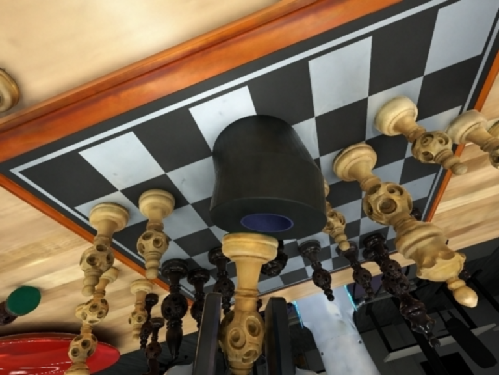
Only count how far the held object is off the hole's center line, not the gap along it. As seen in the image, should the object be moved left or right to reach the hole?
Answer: Right
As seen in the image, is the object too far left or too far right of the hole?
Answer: Too far left
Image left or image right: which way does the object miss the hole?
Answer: Image left
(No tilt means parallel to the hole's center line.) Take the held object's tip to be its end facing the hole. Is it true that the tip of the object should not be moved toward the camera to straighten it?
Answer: Yes
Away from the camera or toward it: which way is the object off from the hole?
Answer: toward
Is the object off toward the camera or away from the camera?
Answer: toward the camera
